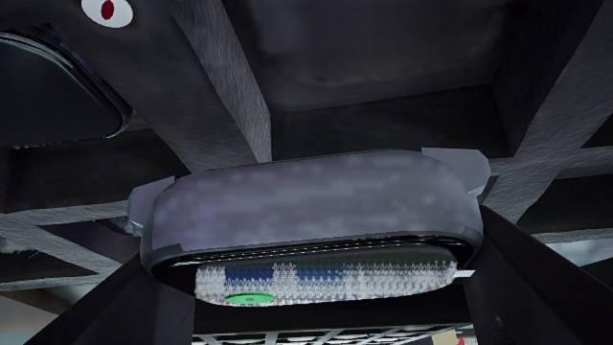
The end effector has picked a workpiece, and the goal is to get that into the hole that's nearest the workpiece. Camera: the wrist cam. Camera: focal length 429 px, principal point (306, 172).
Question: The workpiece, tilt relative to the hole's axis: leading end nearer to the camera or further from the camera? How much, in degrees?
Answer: Further, 0.3°
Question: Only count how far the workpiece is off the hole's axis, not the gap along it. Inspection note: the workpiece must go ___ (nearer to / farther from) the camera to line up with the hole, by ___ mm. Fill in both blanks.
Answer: Farther from, 2.9 mm
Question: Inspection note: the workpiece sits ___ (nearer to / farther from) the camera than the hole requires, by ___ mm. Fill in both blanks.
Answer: Nearer to, 2.9 mm
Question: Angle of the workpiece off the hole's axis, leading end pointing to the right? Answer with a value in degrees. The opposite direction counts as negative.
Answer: +0.3
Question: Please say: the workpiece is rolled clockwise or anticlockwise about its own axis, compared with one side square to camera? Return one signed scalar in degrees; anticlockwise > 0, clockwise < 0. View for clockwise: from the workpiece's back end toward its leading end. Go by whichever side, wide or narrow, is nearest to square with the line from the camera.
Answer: +7.3
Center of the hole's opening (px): (389, 102)
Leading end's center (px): (311, 195)
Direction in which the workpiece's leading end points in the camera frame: [-0.04, -0.90, 0.44]
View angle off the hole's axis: 56.4°
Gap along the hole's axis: 17.9 mm
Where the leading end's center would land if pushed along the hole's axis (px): (306, 103)
